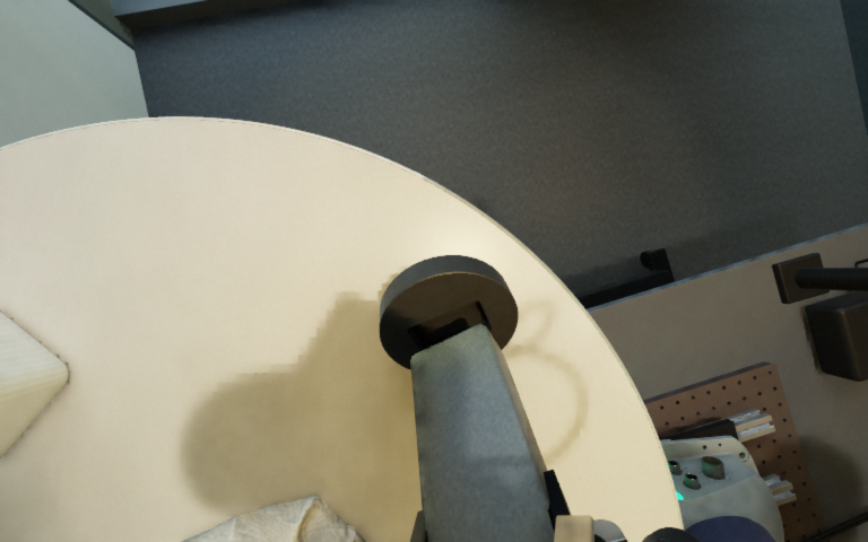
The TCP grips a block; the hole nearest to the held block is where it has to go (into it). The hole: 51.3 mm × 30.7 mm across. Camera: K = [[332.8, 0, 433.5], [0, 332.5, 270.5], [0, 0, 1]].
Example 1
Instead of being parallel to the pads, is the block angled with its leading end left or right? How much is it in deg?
left, 0.1°

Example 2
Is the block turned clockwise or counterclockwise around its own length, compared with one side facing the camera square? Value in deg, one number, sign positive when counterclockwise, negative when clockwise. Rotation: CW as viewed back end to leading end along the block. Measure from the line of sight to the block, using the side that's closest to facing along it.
17.1

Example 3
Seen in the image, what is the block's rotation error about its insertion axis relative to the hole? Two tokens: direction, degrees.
anticlockwise 5.3

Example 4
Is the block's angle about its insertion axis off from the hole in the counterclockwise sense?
Yes.

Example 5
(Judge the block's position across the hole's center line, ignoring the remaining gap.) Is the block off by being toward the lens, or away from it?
Toward the lens, 3.7 mm.

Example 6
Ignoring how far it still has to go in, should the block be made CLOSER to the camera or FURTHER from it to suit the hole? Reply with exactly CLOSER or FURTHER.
FURTHER

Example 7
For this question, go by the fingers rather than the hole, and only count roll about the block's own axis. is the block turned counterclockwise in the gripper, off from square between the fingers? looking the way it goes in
yes

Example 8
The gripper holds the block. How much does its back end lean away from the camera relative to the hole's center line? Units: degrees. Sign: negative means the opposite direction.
-0.8

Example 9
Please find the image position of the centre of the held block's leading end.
(456,351)

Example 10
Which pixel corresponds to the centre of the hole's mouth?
(450,329)

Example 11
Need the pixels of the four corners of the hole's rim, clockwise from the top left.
(405,329), (478,299), (492,330), (424,356)

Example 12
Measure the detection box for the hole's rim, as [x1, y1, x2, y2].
[405, 299, 492, 356]

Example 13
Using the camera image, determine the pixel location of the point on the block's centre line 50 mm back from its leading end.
(474,429)

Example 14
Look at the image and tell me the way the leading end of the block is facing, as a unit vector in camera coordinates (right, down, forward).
[-0.12, -0.56, 0.82]

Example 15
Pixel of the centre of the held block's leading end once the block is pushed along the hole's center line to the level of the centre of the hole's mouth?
(450,325)

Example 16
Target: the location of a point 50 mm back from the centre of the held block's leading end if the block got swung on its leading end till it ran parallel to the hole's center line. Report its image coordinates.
(475,430)
